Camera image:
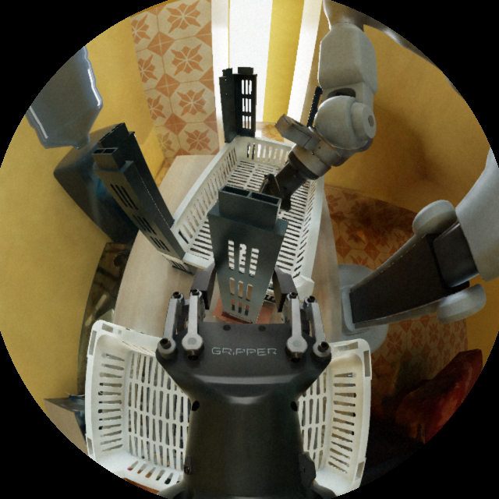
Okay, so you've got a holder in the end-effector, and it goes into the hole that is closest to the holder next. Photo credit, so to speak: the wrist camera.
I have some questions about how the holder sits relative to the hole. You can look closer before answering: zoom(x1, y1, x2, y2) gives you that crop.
zoom(190, 260, 290, 360)
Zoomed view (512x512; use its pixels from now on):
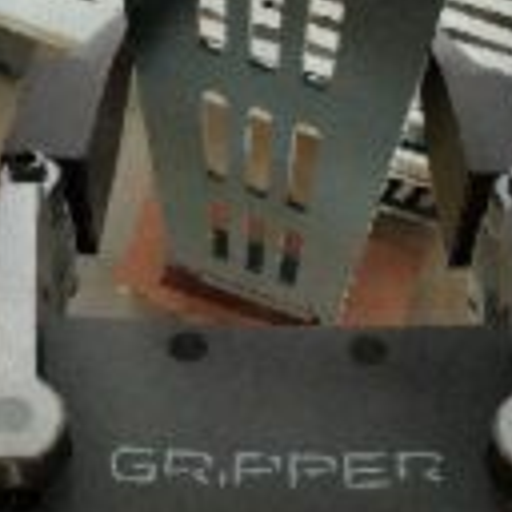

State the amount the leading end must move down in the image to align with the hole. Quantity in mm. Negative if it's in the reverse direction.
-0.4

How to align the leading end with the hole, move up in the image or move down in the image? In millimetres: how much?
Up, 0.4 mm

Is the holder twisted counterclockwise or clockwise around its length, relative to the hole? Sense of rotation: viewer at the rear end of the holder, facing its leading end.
Clockwise

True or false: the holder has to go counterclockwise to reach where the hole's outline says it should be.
True.

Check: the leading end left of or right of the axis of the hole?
Right

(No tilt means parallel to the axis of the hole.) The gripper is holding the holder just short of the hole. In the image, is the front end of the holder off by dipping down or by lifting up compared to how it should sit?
down

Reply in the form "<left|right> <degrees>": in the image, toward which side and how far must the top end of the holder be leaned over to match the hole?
left 2

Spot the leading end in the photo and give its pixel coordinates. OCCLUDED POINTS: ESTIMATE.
(259, 289)

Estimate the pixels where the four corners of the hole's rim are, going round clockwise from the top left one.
(176, 239), (333, 292), (317, 339), (158, 284)

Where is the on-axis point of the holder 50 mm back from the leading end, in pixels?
(263, 236)

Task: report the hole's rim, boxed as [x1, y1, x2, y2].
[158, 239, 333, 339]

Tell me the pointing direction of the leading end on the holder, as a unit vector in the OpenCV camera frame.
[-0.06, 0.63, 0.78]

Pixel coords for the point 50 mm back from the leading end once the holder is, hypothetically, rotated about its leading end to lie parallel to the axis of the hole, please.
(257, 272)

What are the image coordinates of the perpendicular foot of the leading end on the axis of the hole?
(245, 287)

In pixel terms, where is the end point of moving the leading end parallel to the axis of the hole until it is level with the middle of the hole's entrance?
(259, 291)
